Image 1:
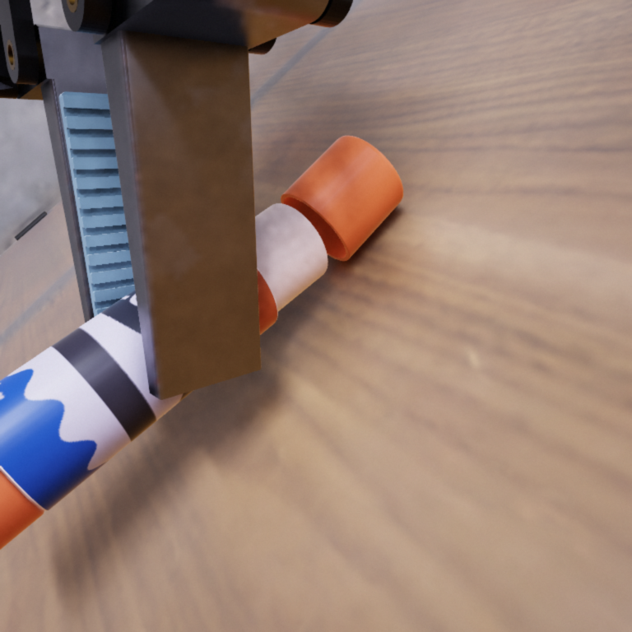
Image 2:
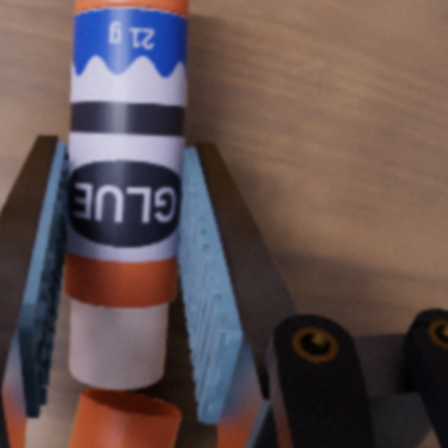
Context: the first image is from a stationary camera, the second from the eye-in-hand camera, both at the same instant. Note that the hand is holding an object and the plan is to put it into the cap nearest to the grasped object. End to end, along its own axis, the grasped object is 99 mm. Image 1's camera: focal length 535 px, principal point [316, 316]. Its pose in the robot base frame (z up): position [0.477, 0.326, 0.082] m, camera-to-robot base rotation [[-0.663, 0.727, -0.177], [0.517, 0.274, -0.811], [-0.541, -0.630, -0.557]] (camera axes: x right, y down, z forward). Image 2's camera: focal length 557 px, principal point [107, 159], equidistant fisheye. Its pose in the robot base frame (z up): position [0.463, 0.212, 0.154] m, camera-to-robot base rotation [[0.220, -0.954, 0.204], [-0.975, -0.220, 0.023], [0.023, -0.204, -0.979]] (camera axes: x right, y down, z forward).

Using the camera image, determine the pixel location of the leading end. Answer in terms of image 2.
[116, 369]
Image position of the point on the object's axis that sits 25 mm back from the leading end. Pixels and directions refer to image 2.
[121, 271]
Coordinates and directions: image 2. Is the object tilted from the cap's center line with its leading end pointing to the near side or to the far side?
Far side
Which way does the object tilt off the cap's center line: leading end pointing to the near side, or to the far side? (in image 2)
Far side
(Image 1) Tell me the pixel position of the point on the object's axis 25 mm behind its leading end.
[225, 294]
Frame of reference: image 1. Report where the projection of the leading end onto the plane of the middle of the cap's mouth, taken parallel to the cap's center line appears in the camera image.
[316, 219]
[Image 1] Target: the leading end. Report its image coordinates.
[296, 241]
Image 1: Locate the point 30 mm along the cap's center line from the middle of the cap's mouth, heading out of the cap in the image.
[241, 305]
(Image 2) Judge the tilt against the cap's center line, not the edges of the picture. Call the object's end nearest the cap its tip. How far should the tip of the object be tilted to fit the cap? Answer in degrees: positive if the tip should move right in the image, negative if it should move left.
-9°
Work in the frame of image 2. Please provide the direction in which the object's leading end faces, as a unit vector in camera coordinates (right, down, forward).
[-0.04, 1.00, 0.05]
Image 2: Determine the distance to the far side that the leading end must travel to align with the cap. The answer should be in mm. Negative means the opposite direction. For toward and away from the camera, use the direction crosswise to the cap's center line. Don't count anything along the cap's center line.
5
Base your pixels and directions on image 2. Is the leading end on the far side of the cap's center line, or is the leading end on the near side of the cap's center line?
Near side
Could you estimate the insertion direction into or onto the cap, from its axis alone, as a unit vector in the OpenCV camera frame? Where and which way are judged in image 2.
[-0.22, 0.95, -0.20]
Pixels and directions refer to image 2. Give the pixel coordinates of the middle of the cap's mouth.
[131, 402]
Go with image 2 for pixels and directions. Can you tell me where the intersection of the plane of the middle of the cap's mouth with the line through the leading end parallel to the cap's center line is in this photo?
[108, 401]
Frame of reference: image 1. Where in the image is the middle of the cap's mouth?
[314, 228]
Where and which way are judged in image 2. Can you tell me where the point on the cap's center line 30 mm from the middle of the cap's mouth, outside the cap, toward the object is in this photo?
[158, 288]
